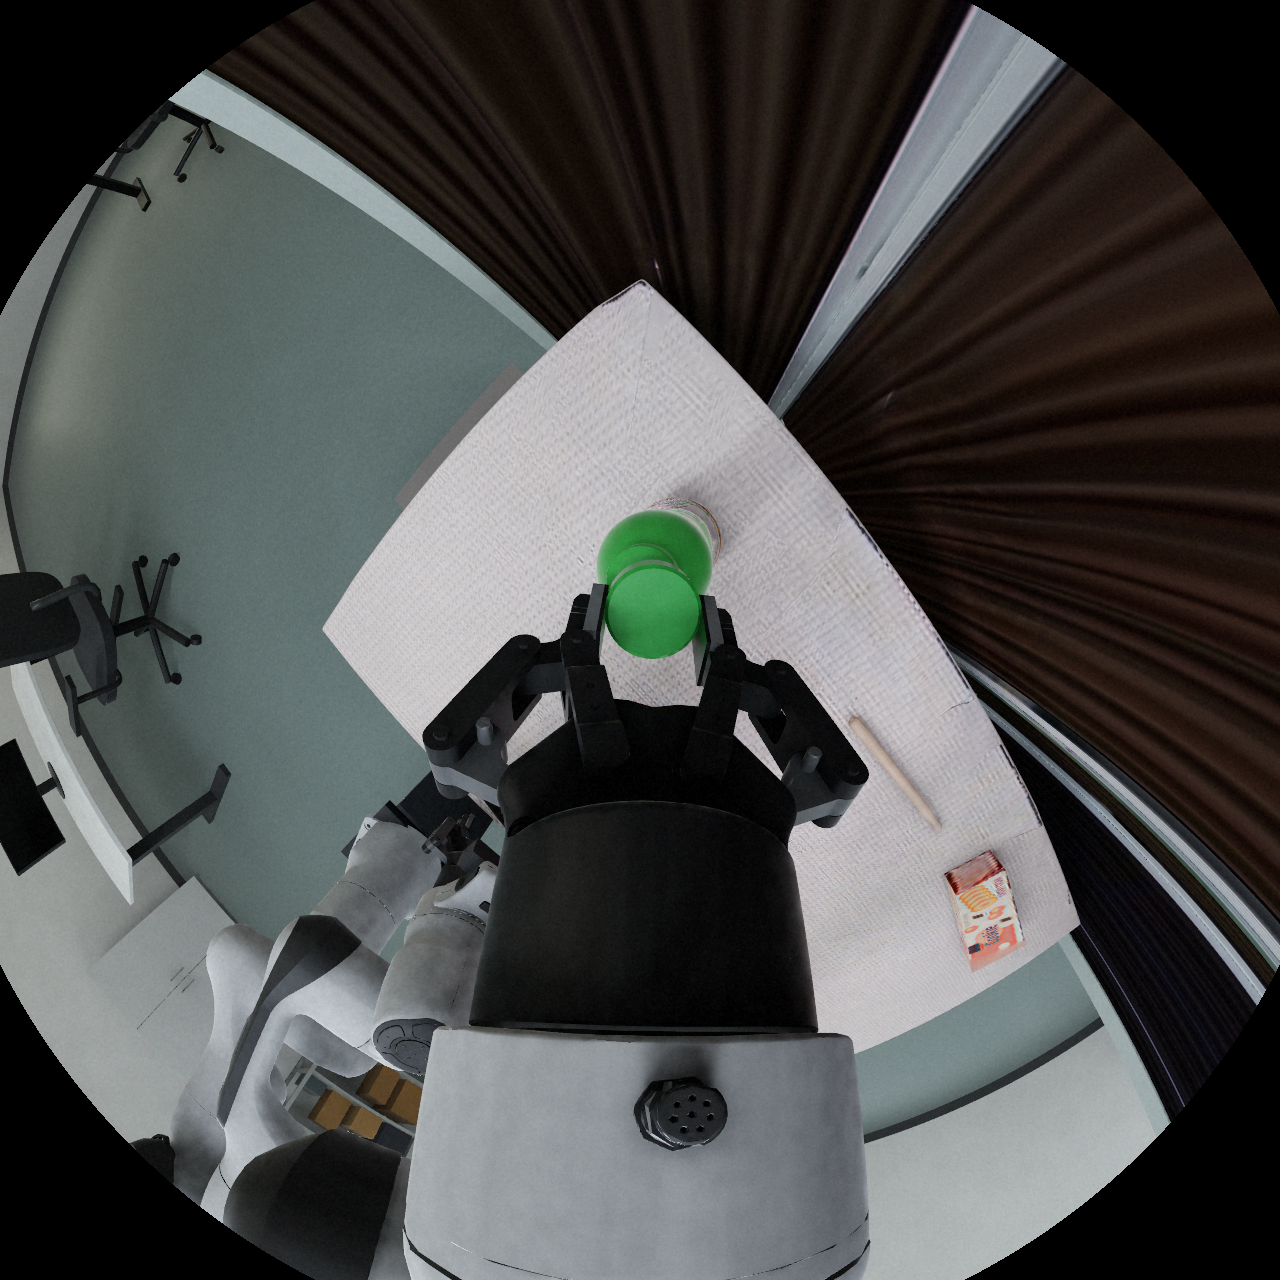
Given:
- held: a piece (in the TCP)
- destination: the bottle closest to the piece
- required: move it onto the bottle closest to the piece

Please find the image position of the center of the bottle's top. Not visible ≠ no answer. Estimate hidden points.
(641, 582)
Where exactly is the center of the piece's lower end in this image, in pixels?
(651, 604)
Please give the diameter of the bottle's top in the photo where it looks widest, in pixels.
72
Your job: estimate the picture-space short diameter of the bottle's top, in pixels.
69
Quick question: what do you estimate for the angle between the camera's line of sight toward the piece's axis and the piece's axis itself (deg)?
12
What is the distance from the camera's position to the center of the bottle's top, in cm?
22.7 cm
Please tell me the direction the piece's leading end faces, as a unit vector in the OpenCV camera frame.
[-0.02, -0.28, 0.96]
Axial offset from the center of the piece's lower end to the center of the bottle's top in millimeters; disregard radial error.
Can't tell exactly from nearly end-on: probably 0 to 21 mm. A look from the side would help.
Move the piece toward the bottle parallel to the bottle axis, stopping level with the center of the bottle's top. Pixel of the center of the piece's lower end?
(654, 600)
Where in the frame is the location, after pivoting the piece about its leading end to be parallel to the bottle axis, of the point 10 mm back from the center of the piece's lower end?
(649, 609)
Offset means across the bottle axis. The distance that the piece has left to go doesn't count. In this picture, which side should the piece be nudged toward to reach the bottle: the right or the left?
It should be nudged toward the left.
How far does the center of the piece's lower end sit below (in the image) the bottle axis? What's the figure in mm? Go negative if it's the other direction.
8
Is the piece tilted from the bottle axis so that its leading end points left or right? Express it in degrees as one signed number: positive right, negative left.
-9
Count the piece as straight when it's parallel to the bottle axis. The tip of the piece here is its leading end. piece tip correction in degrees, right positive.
9
